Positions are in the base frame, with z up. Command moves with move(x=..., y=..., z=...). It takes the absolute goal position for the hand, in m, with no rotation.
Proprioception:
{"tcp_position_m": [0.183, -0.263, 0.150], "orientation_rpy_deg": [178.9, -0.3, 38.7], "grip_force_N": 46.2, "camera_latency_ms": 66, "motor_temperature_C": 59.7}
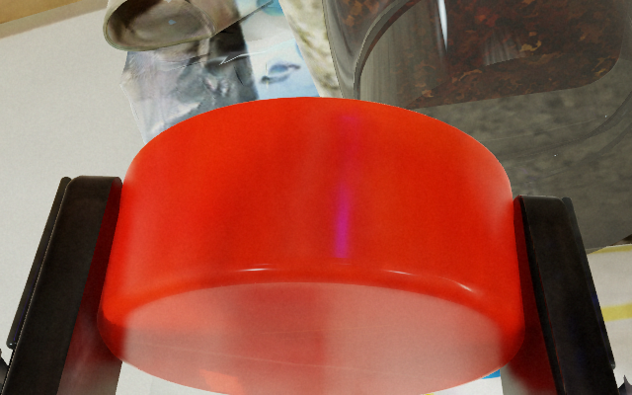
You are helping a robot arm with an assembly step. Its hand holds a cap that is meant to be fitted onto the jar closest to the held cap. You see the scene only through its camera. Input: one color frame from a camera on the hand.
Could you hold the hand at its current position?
move(x=0.183, y=-0.263, z=0.150)
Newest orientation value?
[178.9, -0.3, 38.7]
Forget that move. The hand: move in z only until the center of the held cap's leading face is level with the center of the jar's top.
move(x=0.183, y=-0.263, z=0.144)
